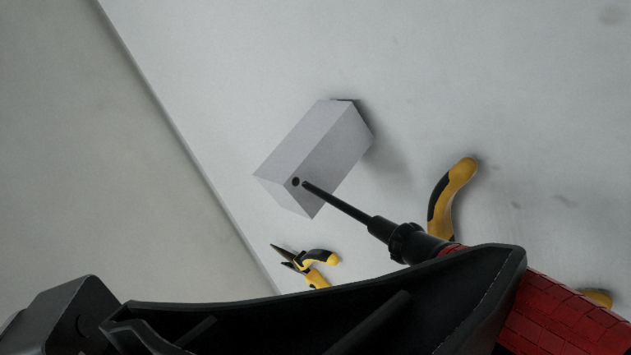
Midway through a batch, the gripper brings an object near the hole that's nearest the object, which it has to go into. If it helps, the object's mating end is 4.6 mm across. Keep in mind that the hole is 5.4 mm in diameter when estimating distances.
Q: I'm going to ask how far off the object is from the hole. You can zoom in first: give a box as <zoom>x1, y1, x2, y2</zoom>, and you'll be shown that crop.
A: <zoom>260, 140, 360, 240</zoom>
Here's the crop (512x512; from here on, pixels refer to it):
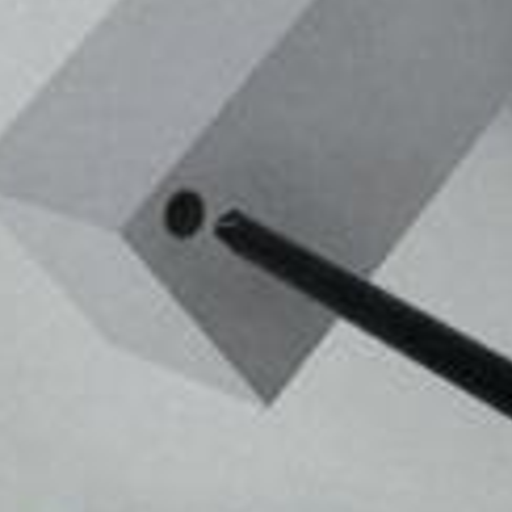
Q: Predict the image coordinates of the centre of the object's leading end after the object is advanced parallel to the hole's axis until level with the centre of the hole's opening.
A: (164, 204)
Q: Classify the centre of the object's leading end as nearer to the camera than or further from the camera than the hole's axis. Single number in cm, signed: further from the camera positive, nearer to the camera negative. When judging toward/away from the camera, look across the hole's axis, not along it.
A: -0.32
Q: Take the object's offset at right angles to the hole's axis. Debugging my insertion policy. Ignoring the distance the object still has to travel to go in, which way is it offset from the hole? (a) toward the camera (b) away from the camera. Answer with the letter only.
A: a
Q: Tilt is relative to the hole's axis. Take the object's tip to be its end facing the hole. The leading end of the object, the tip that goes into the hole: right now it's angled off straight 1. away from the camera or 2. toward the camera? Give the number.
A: 1
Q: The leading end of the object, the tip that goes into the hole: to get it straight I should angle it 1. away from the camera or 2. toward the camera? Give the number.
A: 2
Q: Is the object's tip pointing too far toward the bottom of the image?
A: No
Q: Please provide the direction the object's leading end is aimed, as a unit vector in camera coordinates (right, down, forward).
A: [-0.46, -0.24, 0.86]
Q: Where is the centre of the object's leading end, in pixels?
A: (218, 221)
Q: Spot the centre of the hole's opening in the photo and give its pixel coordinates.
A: (184, 214)
